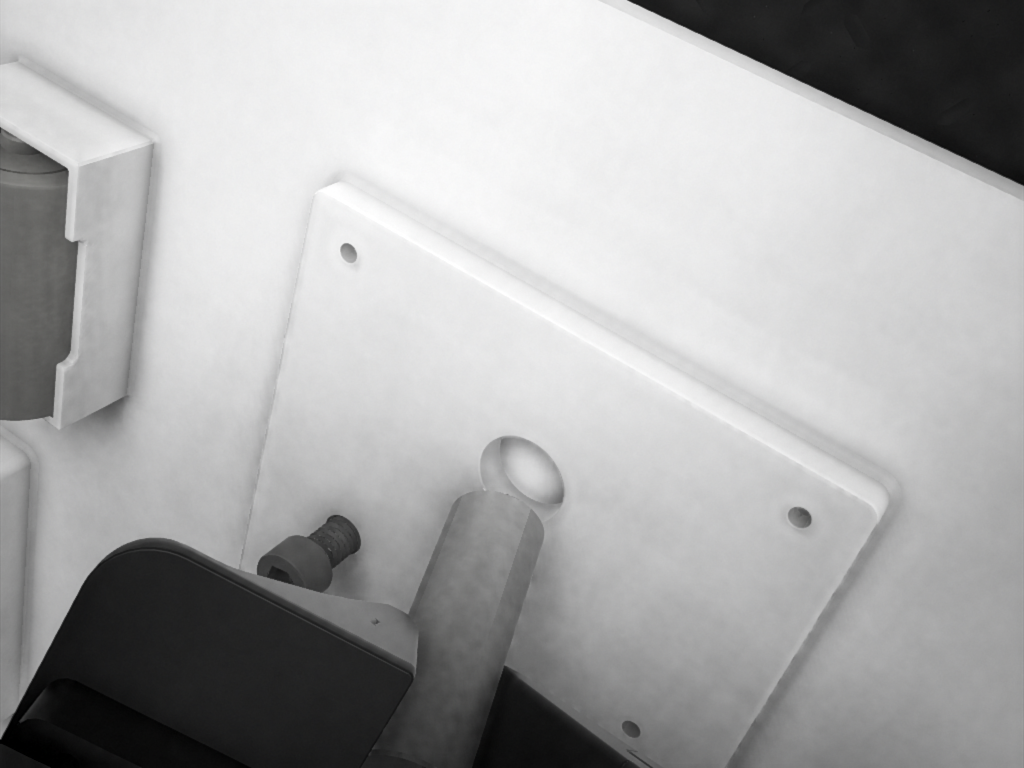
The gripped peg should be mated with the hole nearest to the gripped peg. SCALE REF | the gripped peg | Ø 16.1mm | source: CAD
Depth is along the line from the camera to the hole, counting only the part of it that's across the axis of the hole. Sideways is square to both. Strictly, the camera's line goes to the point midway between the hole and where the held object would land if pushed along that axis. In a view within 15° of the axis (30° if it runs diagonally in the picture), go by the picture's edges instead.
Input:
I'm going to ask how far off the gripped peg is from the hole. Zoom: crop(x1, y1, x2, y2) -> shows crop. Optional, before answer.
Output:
crop(250, 258, 760, 768)
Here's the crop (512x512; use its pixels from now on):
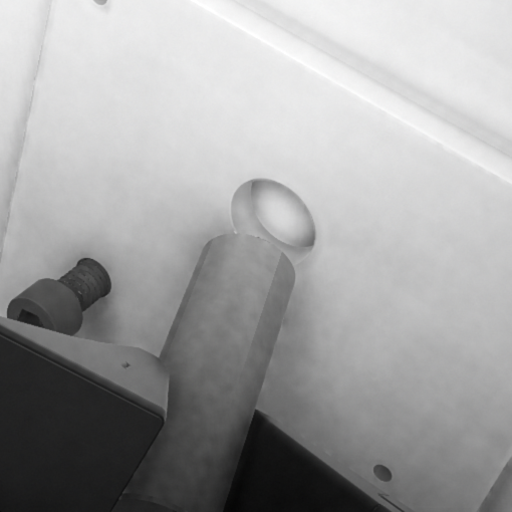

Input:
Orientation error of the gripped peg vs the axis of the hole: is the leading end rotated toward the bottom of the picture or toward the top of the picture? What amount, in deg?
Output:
20.3° up

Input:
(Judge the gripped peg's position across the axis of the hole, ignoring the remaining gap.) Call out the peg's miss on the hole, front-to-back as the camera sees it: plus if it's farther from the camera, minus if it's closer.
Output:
-5 mm
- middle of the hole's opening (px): x=271, y=223
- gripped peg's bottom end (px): x=248, y=266
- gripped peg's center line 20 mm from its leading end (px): x=214, y=361
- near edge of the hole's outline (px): x=298, y=197
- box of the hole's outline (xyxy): [230, 179, 314, 265]
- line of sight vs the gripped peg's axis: 49.7°
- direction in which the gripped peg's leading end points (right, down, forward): [0.25, -0.64, 0.73]
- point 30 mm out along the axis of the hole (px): x=178, y=308

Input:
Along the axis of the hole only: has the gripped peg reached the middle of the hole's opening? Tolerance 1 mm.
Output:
no
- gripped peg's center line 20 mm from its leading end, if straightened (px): x=181, y=329
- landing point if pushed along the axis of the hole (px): x=298, y=219
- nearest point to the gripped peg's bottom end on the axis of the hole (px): x=220, y=270
